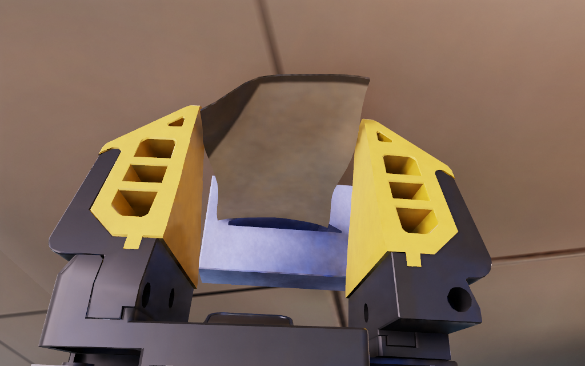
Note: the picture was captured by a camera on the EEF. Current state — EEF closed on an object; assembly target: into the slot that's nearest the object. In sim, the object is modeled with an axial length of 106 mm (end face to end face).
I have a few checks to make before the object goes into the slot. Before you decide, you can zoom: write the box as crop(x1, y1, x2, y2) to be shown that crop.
crop(180, 40, 420, 280)
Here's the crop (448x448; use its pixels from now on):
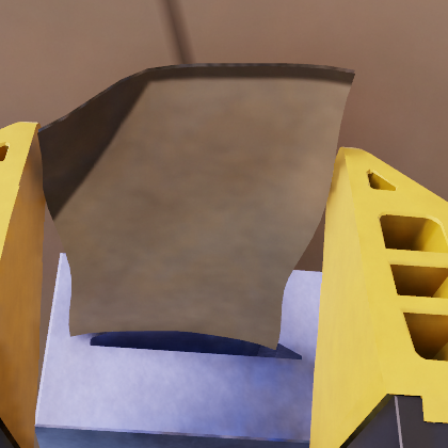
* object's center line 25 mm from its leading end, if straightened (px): (178, 292)
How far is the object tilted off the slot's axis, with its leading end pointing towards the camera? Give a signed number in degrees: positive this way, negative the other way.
-1
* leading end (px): (173, 336)
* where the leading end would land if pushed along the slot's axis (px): (173, 337)
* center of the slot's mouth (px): (197, 341)
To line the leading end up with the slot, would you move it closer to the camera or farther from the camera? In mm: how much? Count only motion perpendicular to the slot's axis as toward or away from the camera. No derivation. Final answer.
0 mm
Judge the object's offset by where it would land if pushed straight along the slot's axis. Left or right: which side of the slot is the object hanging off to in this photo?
left
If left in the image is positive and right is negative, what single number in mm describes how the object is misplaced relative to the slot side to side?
+7 mm
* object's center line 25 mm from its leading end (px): (179, 294)
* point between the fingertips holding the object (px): (189, 154)
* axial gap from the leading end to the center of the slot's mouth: 0 mm
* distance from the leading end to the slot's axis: 7 mm
